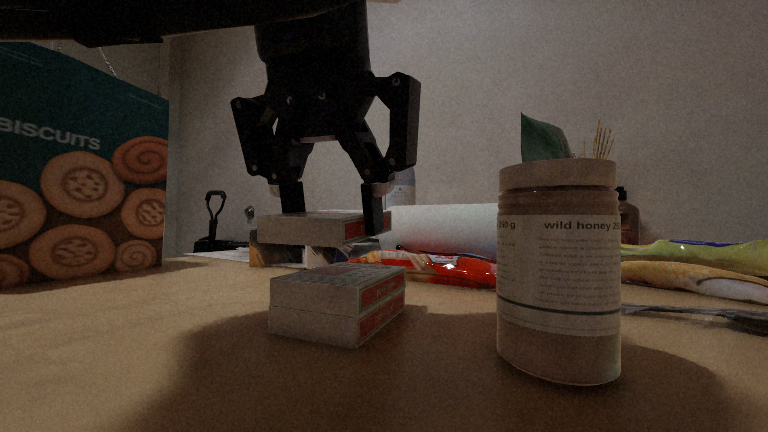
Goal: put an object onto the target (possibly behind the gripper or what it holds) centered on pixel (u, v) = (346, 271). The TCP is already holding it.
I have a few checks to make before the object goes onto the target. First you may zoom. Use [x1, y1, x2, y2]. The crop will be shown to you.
[190, 100, 440, 350]
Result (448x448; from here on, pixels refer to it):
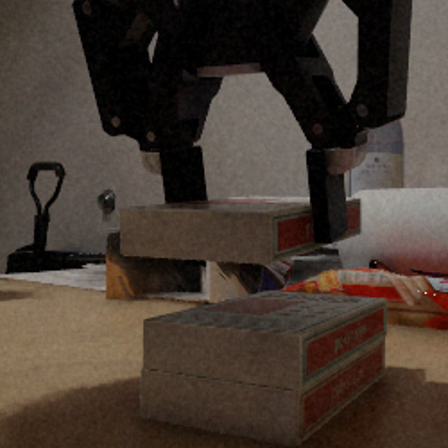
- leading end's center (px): (256, 243)
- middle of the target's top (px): (280, 307)
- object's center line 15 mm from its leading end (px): (255, 209)
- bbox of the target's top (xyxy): [140, 289, 388, 335]
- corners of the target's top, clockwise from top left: (140, 318), (268, 289), (388, 298), (300, 335)
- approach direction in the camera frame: [-0.01, 1.00, -0.02]
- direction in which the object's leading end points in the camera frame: [0.01, 1.00, 0.07]
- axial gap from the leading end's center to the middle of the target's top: 26.3 mm
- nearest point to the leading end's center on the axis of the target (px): (281, 244)
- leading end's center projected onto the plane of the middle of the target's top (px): (255, 304)

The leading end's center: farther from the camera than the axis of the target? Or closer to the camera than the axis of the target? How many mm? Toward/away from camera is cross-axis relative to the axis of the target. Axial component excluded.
Can't tell exactly from this view: probably between 0.0 mm and 19.0 mm farther. I'd look again from closer, or from another side.

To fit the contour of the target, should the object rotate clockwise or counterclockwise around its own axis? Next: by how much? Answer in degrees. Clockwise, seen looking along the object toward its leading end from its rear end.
clockwise, 0.9 deg

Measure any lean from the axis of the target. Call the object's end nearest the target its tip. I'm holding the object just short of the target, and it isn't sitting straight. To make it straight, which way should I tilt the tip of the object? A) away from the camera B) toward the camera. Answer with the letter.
B
